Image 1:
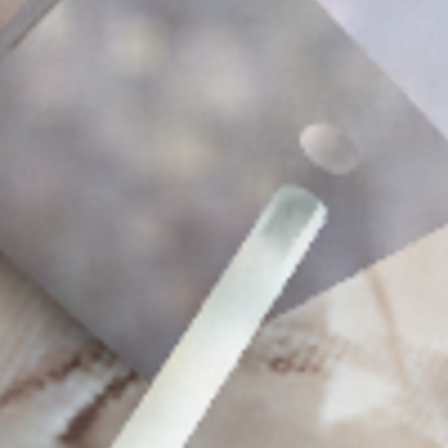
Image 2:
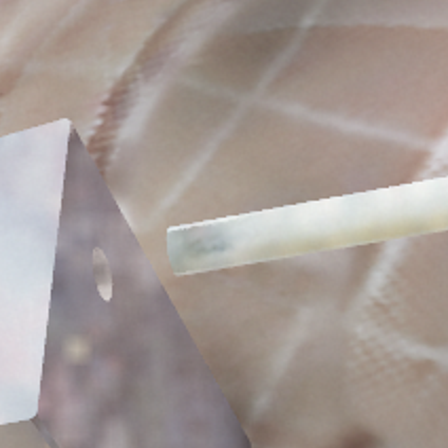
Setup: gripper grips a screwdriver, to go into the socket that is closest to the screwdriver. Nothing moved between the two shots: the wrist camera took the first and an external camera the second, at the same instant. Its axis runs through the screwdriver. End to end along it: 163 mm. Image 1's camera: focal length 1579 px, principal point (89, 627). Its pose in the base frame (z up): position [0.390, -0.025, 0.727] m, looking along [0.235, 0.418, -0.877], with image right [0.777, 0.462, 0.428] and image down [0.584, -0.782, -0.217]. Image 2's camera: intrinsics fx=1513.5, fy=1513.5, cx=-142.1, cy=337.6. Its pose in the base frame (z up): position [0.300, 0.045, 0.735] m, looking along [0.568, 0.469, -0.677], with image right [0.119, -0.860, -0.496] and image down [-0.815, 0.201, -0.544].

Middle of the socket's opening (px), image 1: (330, 148)
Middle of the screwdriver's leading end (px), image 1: (301, 205)
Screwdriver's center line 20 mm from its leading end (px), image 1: (222, 339)
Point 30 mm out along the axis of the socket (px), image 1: (219, 330)
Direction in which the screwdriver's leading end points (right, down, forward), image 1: [0.47, -0.82, 0.33]
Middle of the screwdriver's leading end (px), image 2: (172, 252)
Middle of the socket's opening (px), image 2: (102, 273)
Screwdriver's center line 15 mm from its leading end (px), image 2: (292, 228)
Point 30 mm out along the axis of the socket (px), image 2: (334, 218)
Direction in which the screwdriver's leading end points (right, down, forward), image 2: [-0.91, 0.18, 0.38]
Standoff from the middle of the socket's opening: 9.6 mm
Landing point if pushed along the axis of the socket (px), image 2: (101, 269)
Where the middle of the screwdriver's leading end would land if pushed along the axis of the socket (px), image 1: (334, 149)

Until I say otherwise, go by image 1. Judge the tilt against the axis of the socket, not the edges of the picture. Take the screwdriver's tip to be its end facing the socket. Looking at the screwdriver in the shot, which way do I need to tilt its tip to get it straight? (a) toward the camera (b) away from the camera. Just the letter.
b

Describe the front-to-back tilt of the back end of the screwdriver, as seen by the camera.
Leaning away from the camera
